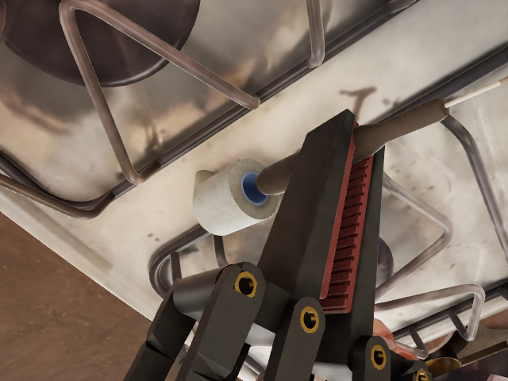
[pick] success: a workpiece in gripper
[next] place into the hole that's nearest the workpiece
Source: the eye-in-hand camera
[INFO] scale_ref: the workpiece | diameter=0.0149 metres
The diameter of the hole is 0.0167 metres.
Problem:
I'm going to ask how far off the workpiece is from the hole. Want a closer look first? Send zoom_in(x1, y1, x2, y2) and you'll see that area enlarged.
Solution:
zoom_in(220, 140, 330, 250)
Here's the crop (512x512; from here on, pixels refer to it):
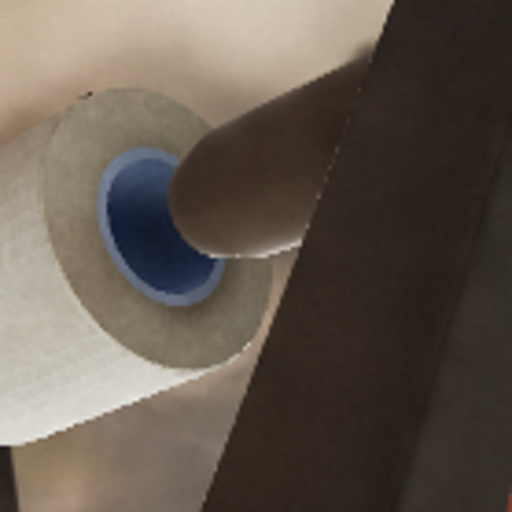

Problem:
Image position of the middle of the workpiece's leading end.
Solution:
[207, 206]

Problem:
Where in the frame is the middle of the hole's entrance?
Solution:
[163, 225]

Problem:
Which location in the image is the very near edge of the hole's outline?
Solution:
[116, 249]

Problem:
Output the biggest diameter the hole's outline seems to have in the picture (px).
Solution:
145

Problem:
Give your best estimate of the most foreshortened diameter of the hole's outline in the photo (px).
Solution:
101

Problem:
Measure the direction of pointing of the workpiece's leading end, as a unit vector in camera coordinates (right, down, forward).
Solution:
[-0.56, 0.24, 0.80]

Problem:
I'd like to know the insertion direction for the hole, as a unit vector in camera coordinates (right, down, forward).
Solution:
[-0.64, 0.31, 0.71]

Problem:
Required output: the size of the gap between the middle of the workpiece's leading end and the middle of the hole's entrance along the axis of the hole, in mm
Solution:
9.9

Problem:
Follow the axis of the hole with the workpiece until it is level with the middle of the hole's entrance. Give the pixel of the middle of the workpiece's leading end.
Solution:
[151, 234]

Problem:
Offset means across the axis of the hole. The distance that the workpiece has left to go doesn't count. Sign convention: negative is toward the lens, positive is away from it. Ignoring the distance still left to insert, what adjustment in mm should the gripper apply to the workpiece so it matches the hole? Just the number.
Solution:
2.5

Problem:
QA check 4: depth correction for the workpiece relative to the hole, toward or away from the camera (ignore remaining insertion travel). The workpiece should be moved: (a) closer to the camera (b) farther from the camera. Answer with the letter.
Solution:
b

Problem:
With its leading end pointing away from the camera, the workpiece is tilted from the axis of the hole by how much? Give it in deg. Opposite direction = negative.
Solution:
+8

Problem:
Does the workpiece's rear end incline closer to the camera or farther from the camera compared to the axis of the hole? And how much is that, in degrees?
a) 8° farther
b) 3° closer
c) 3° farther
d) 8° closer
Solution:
d

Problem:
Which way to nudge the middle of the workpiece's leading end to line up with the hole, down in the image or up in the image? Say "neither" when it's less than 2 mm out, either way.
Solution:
neither

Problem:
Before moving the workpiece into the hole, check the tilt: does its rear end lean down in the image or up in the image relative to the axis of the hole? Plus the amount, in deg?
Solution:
2° down

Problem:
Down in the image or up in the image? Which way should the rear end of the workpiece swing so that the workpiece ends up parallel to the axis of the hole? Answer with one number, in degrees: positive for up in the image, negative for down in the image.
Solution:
+2
